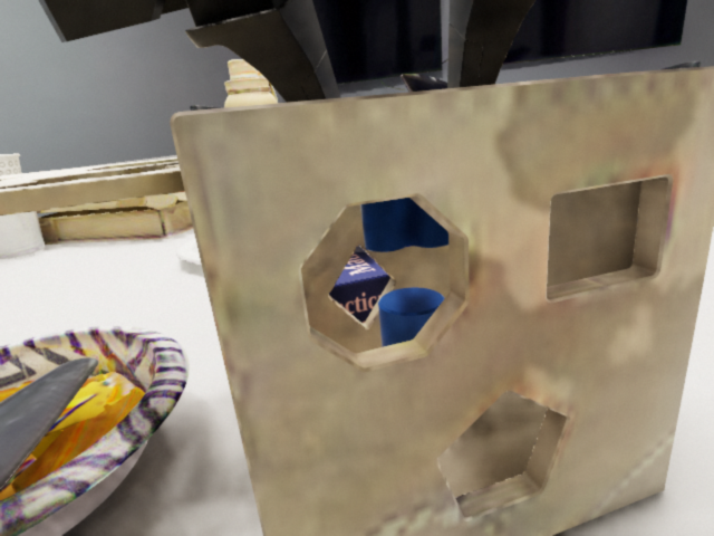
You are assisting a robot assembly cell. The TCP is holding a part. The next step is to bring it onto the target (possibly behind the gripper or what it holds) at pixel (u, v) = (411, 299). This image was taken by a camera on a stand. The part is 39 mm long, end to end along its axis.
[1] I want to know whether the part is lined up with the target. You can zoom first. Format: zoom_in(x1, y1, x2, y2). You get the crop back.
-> zoom_in(300, 160, 490, 350)
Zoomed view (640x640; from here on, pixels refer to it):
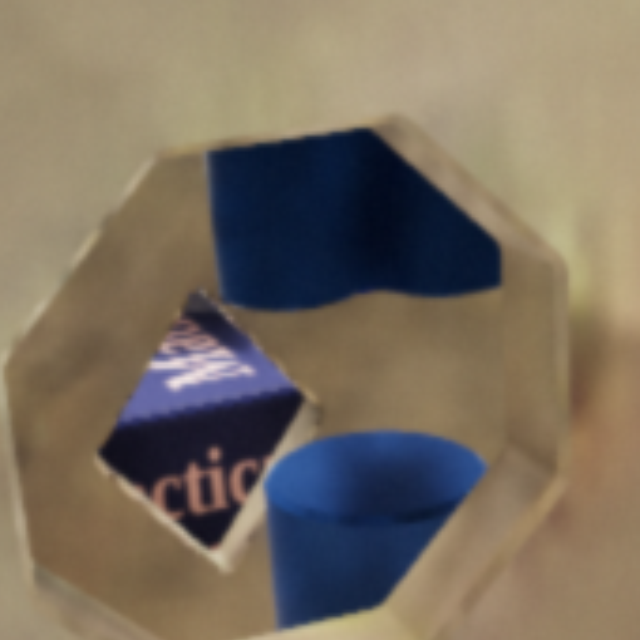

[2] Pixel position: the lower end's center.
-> (364, 262)

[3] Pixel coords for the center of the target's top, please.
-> (375, 469)

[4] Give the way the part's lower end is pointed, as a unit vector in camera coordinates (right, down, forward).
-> [0.11, 0.94, 0.33]

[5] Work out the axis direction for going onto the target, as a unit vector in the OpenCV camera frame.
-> [0.09, 0.94, 0.32]

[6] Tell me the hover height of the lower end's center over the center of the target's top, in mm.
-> 26

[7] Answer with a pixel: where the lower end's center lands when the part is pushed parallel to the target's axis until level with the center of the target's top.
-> (375, 452)

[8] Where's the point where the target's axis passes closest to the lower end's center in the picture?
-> (364, 274)

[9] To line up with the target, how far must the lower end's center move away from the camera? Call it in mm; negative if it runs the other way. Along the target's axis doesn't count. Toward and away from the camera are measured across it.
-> -6

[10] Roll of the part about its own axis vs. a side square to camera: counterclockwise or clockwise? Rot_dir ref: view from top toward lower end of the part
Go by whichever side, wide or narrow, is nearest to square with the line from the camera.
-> Counterclockwise
